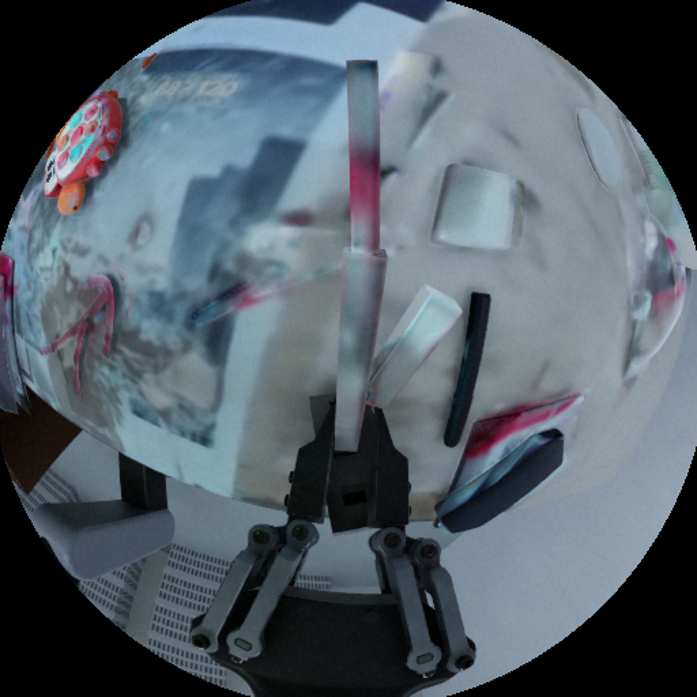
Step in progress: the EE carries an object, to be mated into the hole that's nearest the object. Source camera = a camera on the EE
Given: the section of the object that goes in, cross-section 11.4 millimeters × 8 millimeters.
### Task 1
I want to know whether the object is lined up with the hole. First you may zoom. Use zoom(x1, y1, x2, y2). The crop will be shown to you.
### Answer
zoom(280, 330, 420, 470)
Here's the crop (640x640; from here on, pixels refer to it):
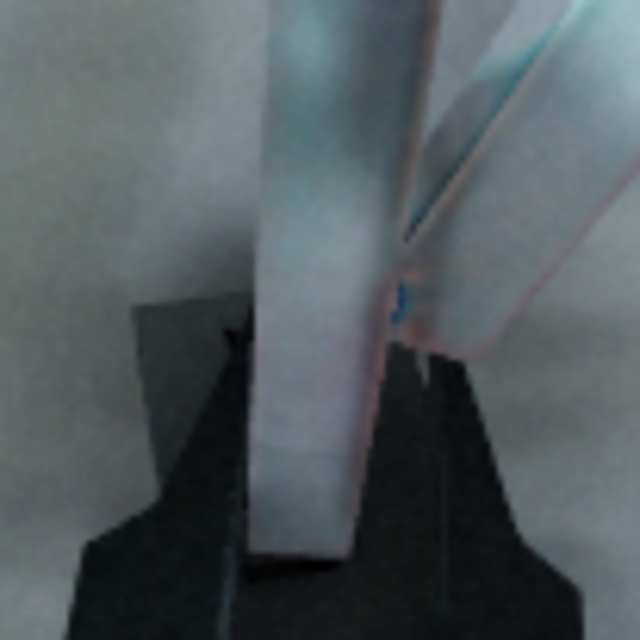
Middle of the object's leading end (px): [299, 524]
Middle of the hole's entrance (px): [298, 534]
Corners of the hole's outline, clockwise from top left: [230, 504], [346, 484], [367, 563], [246, 584]
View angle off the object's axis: 30 degrees
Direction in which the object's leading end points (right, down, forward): [-0.04, 0.79, 0.62]
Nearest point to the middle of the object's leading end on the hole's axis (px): [298, 528]
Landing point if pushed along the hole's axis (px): [299, 529]
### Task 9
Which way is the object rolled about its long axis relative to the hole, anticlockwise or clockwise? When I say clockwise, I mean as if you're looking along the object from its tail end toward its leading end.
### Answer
Clockwise
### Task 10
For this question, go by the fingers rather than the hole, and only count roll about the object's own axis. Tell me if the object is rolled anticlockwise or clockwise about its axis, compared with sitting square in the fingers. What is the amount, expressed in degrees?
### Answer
3 degrees anticlockwise
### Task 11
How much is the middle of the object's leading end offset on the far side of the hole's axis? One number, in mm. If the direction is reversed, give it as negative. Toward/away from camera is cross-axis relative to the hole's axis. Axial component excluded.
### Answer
0.5
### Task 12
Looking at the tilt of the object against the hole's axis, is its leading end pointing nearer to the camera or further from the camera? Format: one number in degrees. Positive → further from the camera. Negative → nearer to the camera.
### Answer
-7
